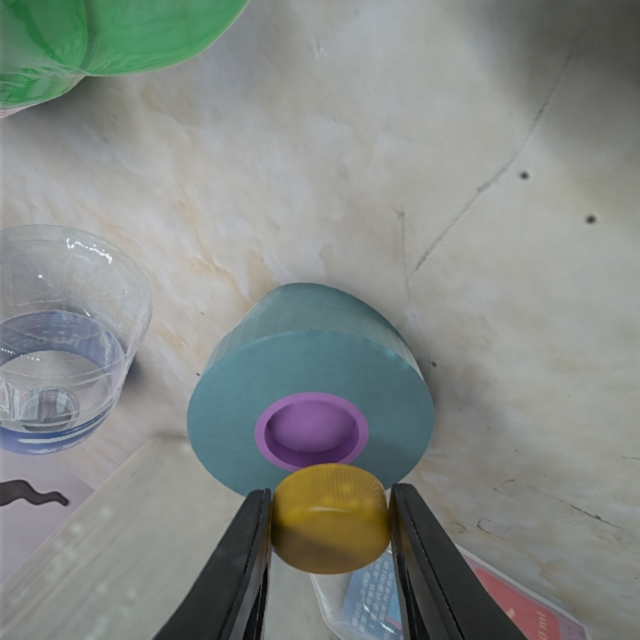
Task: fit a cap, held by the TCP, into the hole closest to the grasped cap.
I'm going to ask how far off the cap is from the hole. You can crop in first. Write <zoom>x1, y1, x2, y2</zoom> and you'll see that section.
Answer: <zoom>190, 350, 450, 610</zoom>
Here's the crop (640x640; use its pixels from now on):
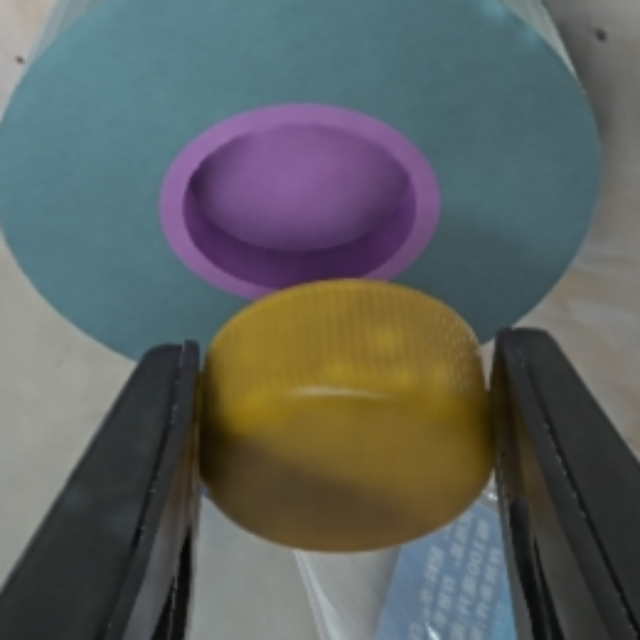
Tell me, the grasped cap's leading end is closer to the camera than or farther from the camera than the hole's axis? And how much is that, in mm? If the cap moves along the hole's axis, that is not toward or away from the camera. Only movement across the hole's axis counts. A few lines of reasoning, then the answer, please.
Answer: Leading end at (342, 372), hole at (300, 212)
Gap along the axis ≈ 24.5 mm
Pushed straight in, it lands at (333, 199)
Its miss has a component of 11.4 px closer to the camera
Scale that way ≈ 5.46 px/mm
Offset = 11.4 / 5.46 = 2.1 mm
=> 2.1 mm closer
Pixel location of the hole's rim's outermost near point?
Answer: (296, 122)
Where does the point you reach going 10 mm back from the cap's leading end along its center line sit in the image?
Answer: (348, 468)
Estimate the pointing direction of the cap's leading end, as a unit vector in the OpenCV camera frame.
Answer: [-0.03, -0.48, 0.87]
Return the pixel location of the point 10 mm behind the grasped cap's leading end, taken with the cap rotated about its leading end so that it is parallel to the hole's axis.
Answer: (347, 468)
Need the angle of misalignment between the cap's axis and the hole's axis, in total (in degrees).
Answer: 0
